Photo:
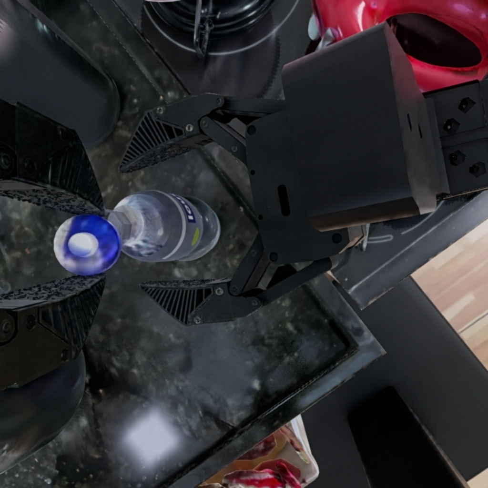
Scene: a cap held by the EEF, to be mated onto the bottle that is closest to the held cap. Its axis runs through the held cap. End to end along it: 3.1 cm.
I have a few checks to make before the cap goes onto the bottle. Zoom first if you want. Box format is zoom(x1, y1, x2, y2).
zoom(0, 150, 210, 360)
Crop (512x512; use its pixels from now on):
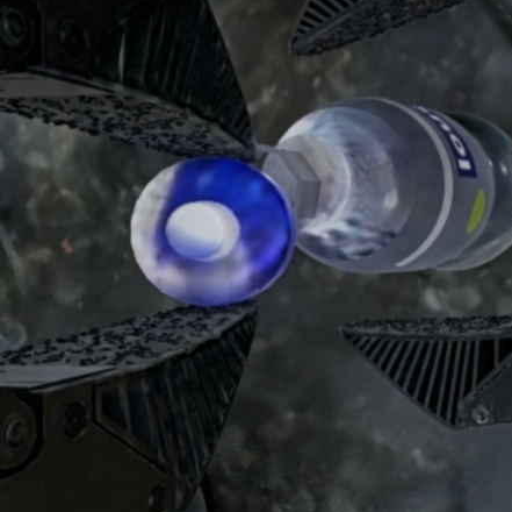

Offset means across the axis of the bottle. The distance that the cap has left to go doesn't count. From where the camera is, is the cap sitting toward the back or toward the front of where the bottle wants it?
front

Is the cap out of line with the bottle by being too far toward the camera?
Yes

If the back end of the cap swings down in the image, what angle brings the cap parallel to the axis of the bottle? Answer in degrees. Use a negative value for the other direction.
2

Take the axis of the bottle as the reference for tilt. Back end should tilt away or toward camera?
away

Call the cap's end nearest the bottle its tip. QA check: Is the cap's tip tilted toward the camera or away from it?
The tip is tilted 18° away from the camera.

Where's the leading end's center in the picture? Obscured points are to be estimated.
[223, 231]

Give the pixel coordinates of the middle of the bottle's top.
[256, 191]

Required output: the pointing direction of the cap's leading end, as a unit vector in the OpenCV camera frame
[-0.21, 0.01, 0.98]

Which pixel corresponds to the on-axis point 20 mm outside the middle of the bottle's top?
[215, 190]

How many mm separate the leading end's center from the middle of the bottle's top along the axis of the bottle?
32.7 mm

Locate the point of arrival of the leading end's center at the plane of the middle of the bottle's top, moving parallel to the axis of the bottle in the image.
[288, 228]

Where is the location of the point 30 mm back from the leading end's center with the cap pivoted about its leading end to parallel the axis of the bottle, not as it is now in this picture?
[142, 235]
